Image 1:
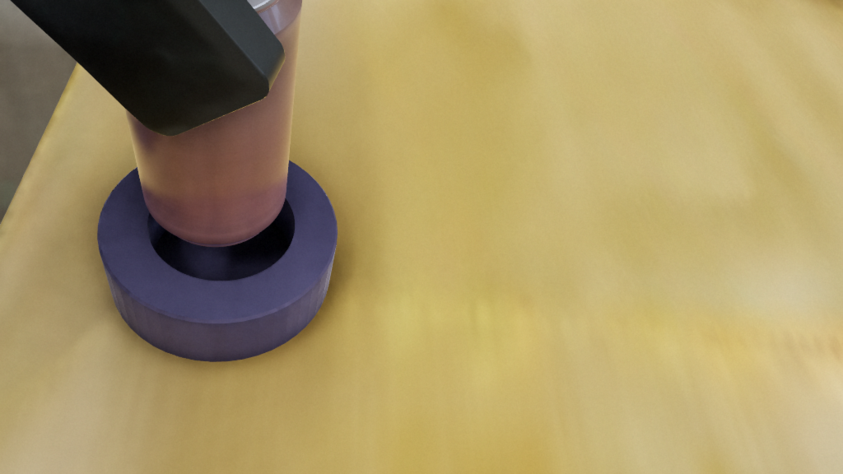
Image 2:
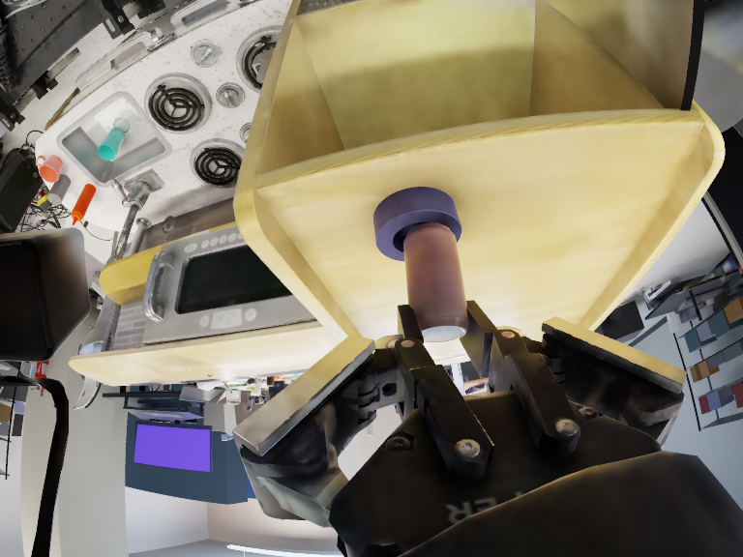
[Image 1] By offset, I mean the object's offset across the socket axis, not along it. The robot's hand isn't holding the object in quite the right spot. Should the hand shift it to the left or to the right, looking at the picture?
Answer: It should shift it to the right.

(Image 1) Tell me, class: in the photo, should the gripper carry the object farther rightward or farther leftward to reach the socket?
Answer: It should carry it farther rightward.

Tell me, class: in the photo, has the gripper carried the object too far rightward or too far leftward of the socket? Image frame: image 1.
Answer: It has carried it too far leftward.

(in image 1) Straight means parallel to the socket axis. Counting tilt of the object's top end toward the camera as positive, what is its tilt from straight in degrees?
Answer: 4°

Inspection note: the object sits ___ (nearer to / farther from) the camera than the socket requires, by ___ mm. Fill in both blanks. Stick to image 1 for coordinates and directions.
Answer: Farther from, 5.4 mm

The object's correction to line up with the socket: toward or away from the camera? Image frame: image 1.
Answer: Toward

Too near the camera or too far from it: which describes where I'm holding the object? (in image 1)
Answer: Too far from it.
